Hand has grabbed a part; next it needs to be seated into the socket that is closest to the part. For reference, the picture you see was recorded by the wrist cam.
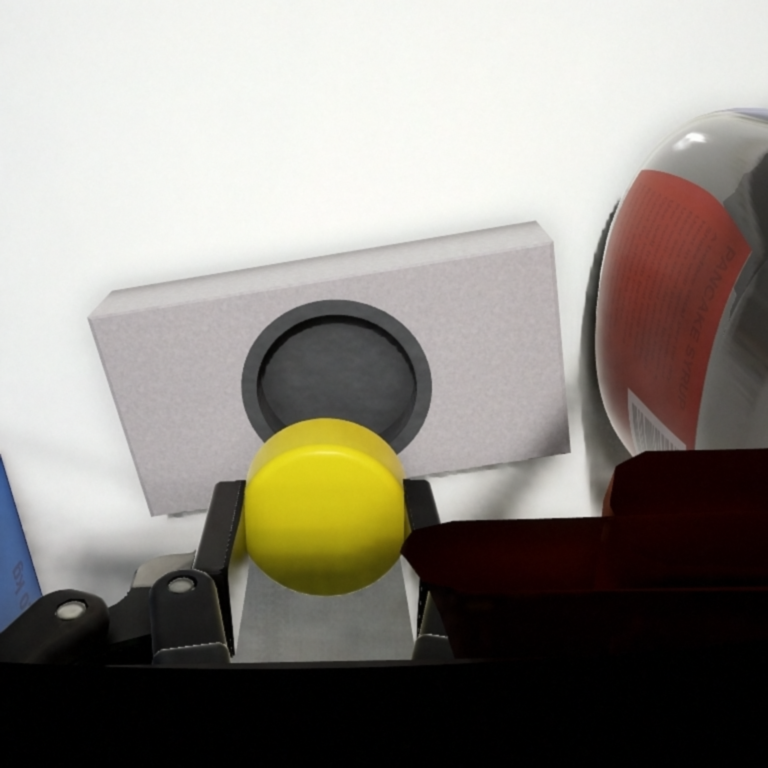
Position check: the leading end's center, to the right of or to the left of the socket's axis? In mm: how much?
Left, 0.6 mm
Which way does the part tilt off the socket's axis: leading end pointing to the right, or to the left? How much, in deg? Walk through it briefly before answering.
Leading end at (326, 492)
10 mm back along its center line: (324, 512)
If it were straight, that would be at (325, 514)
The difference has a component of 0.7 px to the left
At about 4.27 px/mm, that's 0.7 / 4.27 = 0.2 mm
Its rear end leans asin(0.2 / 10) = 1° that way, so its leading end points to the right
Answer: Right, 1°
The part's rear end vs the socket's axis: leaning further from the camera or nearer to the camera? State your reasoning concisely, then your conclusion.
Leading end at (326, 492)
10 mm back along its center line: (324, 512)
If it were straight, that would be at (325, 514)
The difference has a component of 2.3 px nearer to the camera
At about 3.64 px/mm, that's 2.3 / 3.64 = 0.6 mm
Its rear end leans asin(0.6 / 10) = 3° that way, so its leading end points further from the camera
Answer: Nearer
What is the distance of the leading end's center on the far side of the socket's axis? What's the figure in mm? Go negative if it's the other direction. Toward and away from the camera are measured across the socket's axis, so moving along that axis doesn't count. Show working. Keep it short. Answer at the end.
Leading end at (326, 492), socket at (336, 390)
Gap along the axis ≈ 30.4 mm
Pushed straight in, it lands at (331, 436)
Its miss has a component of 46.1 px further from the camera
Scale that way ≈ 3.27 px/mm
Offset = 46.1 / 3.27 = 14.1 mm
Answer: 14.1
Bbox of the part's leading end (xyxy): [245, 418, 407, 562]
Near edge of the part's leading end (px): (332, 417)
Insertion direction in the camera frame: [-0.02, -0.40, 0.92]
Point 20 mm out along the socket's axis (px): (334, 422)
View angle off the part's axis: 27°
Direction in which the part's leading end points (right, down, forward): [-0.01, -0.34, 0.94]
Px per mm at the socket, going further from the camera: 3.4
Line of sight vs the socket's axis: 24°
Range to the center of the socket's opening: 22.8 cm
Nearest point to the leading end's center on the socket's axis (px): (333, 442)
